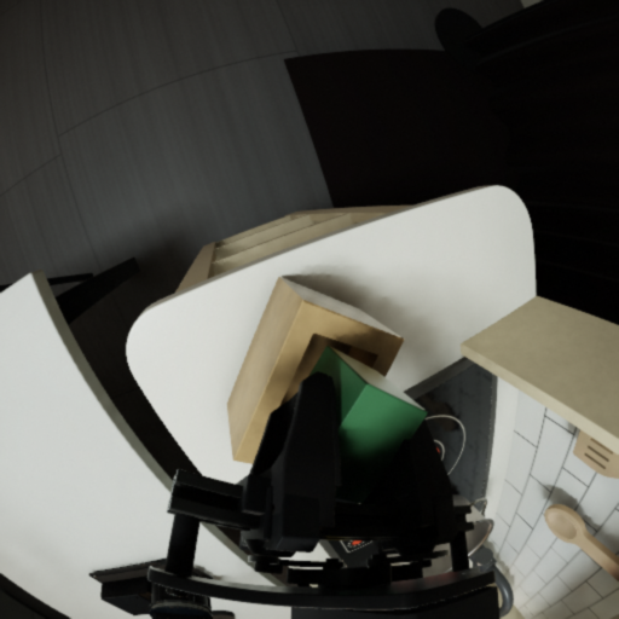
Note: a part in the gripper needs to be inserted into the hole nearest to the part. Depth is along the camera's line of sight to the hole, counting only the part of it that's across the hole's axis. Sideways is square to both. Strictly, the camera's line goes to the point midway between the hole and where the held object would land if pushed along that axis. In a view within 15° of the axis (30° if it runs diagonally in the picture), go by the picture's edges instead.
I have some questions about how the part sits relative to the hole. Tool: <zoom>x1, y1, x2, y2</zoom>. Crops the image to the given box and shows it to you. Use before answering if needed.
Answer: <zoom>200, 260, 410, 470</zoom>
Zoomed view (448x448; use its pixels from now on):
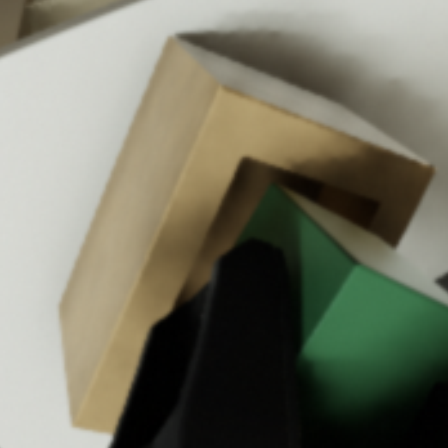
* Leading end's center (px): (274, 296)
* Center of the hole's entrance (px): (267, 280)
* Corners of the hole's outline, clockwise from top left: (243, 154), (382, 202), (286, 380), (150, 354)
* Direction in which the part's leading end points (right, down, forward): [-0.24, -0.17, 0.96]
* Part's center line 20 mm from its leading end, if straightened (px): (315, 359)
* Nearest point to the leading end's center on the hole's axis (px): (275, 293)
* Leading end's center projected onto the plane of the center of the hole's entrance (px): (266, 283)
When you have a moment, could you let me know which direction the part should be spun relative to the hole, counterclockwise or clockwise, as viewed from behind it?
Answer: Counterclockwise
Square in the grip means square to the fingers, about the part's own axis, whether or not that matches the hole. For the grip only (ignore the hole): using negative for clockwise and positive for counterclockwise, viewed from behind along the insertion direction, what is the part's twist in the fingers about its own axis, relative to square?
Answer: -7°
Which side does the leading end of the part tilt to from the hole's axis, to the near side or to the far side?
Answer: Far side
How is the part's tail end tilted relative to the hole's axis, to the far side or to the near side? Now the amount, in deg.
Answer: 7 degrees to the near side
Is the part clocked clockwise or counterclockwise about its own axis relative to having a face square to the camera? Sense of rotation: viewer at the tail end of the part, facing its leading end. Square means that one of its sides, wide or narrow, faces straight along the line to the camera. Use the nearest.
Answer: Counterclockwise
